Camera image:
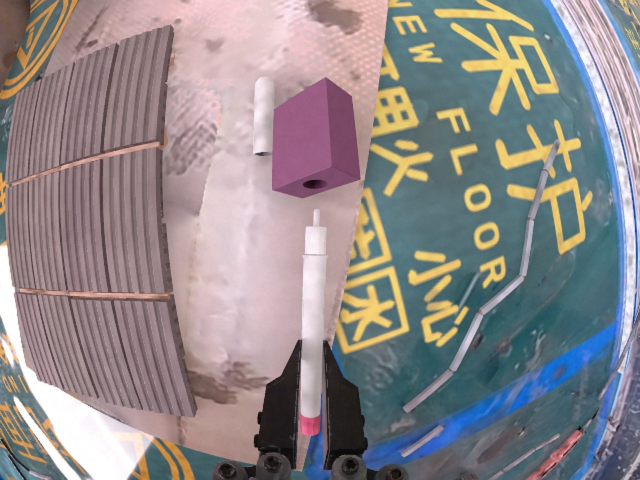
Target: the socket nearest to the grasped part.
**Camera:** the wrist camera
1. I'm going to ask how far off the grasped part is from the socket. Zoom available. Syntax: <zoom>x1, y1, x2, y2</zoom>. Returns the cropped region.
<zoom>230, 100, 420, 290</zoom>
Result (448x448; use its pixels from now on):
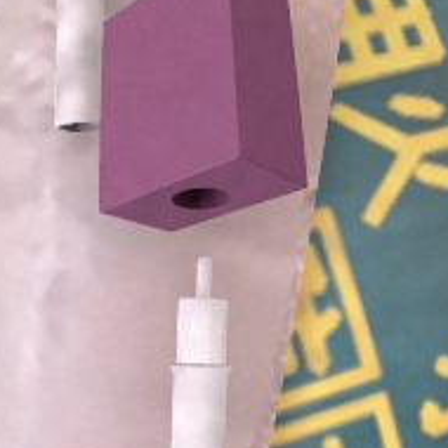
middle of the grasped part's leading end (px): [204, 256]
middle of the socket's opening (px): [201, 199]
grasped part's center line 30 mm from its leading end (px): [199, 412]
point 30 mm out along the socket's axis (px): [207, 341]
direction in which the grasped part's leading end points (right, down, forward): [0.03, -1.00, 0.02]
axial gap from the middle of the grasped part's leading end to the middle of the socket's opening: 14.3 mm
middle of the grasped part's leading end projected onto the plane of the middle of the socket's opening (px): [202, 188]
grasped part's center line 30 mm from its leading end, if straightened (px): [210, 412]

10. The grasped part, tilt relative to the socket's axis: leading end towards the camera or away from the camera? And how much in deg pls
towards, 8°

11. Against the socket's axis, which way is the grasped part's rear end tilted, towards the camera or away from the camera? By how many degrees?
away, 8°

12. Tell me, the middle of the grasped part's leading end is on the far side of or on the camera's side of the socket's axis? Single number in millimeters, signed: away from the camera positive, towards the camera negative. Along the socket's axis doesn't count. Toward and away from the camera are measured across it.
-6.2

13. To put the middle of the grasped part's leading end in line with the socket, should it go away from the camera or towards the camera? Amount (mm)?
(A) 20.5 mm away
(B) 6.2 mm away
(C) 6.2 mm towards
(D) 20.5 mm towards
B

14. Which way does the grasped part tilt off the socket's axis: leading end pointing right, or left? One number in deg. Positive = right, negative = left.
4

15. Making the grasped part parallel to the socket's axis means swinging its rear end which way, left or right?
right
